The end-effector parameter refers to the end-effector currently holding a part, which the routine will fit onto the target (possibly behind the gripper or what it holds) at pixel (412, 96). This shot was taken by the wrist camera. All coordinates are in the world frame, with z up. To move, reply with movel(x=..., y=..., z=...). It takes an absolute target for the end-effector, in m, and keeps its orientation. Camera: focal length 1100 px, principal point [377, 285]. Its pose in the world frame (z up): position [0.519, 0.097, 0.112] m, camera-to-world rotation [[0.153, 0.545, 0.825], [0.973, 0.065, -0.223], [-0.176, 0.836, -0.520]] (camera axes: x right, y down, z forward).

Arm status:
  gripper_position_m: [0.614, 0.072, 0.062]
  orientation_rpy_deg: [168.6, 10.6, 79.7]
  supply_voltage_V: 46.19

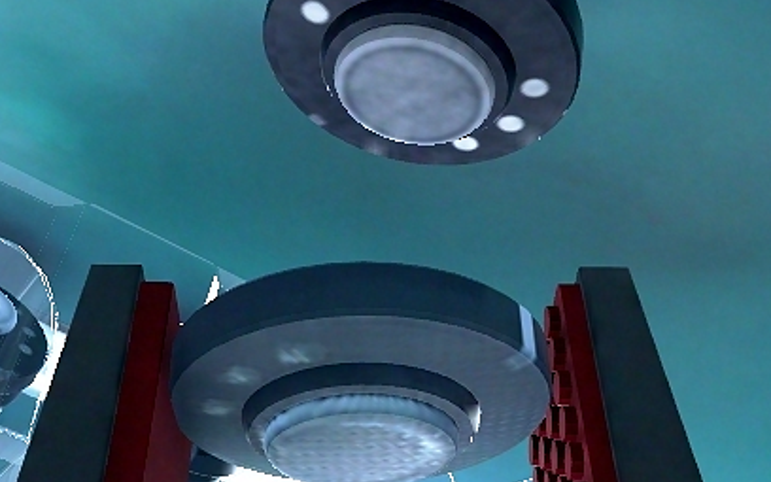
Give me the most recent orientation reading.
[168.6, 10.6, 79.7]

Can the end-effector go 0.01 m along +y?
movel(x=0.614, y=0.082, z=0.062)
